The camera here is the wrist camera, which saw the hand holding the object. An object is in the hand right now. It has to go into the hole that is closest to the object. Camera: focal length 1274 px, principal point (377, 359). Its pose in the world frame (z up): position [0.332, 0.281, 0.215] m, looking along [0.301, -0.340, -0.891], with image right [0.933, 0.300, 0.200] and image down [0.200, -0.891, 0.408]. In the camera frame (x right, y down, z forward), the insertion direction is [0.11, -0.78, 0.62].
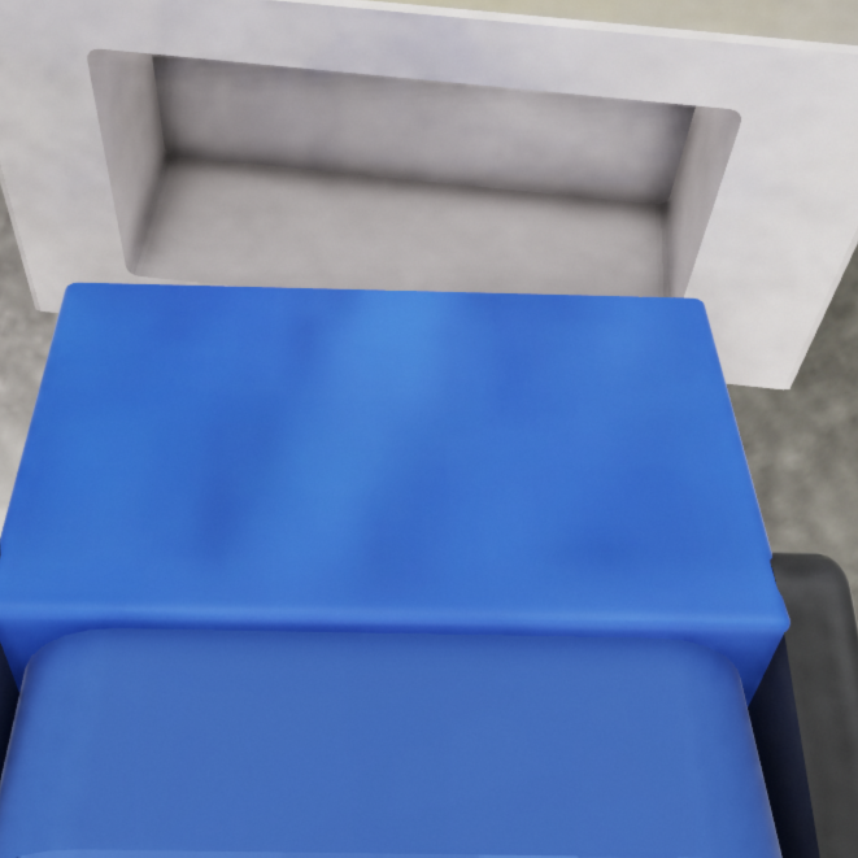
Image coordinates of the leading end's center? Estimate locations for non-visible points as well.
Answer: (381, 399)
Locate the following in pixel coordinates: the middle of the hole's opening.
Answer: (403, 201)
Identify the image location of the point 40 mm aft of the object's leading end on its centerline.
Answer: (383, 745)
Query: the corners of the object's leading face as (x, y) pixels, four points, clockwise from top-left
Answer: (63, 280), (707, 296), (648, 498), (100, 487)
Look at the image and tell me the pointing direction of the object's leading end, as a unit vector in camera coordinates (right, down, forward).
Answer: [0.00, -0.70, 0.71]
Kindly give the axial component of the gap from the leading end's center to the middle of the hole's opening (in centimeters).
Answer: 1.9 cm
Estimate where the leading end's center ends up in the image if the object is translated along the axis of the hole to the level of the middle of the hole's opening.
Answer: (399, 270)
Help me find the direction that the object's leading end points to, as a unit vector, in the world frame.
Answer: [0.07, 0.38, -0.92]
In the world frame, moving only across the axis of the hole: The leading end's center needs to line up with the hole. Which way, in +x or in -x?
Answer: -x
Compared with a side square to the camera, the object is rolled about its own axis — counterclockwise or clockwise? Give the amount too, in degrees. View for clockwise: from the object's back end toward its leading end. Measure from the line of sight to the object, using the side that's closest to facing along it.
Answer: Clockwise, 2°
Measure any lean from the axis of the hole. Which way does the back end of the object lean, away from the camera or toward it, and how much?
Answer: Toward the camera, 7 degrees.
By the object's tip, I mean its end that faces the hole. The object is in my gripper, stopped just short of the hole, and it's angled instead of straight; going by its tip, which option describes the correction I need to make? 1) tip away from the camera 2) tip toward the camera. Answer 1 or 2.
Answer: 2
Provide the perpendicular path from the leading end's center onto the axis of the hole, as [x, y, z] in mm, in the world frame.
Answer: [-3.7, 9.1, 4.9]
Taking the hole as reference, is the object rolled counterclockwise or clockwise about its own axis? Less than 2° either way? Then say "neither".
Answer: neither
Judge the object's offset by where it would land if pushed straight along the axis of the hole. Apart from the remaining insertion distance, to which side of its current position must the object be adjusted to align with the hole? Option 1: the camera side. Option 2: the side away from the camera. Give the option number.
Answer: 1
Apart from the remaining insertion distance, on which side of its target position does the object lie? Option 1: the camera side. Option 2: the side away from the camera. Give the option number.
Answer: 2
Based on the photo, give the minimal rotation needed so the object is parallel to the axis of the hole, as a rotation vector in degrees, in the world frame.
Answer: [8, -4, -1]
